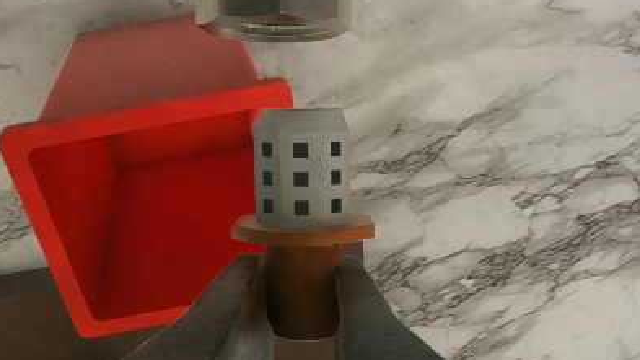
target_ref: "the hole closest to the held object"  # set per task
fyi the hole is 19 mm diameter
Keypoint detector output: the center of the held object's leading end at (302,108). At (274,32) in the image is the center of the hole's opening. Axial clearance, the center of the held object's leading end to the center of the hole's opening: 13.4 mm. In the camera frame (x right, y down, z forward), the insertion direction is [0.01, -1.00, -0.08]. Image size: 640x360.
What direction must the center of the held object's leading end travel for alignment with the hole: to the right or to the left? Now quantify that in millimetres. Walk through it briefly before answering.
Leading end at (302,108), hole at (274,32)
Gap along the axis ≈ 13.4 mm
Pushed straight in, it lands at (303,33)
Its miss has a component of 29.0 px to the right
Scale that way ≈ 5.57 px/mm
Offset = 29.0 / 5.57 = 5.2 mm
Final answer: 5.2 mm left
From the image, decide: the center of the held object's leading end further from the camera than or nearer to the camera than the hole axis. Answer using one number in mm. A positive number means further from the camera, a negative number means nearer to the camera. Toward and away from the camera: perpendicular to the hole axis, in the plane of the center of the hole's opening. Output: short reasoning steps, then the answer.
Leading end at (302,108), hole at (274,32)
Gap along the axis ≈ 13.4 mm
Pushed straight in, it lands at (303,33)
Its miss has a component of 0.2 px further from the camera
Scale that way ≈ 0.88 px/mm
Offset = 0.2 / 0.88 = 0.2 mm
Final answer: 0.2
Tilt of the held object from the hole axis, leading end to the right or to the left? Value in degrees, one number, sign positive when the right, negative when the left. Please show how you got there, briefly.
Leading end at (302,108)
30 mm back along its center line: (304,270)
If it were straight, that would be at (299,272)
The difference has a component of 4.8 px to the right
At about 5.4 px/mm, that's 4.8 / 5.4 = 0.9 mm
Its back end leans asin(0.9 / 30) = 2° that way, so its leading end points to the left
Final answer: -2
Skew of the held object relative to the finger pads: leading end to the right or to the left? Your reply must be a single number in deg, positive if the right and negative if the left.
1
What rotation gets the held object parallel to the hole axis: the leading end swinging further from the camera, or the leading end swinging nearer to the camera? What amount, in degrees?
4° further
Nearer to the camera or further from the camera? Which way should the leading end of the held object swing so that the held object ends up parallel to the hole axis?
Further
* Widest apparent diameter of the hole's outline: 106 px
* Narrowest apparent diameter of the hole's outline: 17 px
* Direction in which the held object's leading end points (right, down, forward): [-0.02, -0.99, -0.15]
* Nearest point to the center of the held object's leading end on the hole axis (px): (273,108)
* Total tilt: 4°
